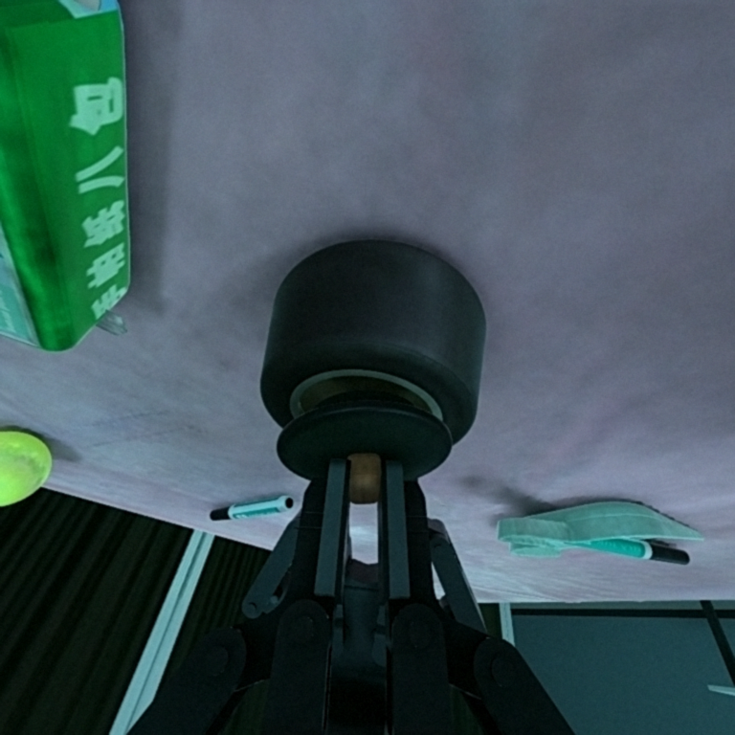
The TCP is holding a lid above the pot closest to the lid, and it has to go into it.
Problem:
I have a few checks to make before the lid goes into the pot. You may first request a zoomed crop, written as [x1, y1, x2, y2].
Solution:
[210, 270, 520, 580]
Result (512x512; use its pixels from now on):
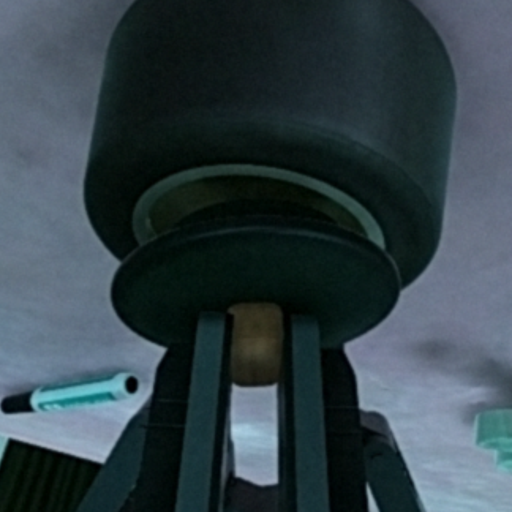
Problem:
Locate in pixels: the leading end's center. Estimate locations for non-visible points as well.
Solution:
[254, 252]
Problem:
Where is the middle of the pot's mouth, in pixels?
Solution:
[256, 245]
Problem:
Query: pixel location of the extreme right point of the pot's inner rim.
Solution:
[368, 262]
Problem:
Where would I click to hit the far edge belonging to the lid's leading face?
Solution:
[248, 295]
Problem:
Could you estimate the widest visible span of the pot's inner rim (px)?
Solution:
225 px
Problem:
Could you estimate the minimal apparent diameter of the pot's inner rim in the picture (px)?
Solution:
120 px
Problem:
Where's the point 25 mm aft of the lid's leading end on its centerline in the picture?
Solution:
[258, 361]
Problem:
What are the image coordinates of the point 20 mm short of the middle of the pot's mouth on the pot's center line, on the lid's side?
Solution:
[244, 324]
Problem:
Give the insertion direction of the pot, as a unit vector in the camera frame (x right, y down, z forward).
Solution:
[0.12, -0.76, 0.64]
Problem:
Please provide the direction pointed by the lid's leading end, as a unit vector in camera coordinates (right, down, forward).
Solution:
[-0.03, -0.77, 0.64]
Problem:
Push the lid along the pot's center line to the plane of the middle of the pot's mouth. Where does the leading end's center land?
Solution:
[257, 232]
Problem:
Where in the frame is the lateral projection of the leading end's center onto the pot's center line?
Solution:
[253, 265]
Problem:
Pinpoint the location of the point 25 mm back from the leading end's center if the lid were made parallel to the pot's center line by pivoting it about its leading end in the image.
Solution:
[239, 361]
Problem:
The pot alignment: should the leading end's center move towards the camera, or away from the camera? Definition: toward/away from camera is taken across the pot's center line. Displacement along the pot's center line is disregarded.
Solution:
away
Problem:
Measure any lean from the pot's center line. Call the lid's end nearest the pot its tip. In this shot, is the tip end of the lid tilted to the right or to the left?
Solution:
It's tilted to the left.
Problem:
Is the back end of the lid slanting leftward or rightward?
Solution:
It slants rightward.
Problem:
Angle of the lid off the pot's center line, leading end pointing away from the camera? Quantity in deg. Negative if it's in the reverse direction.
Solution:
1
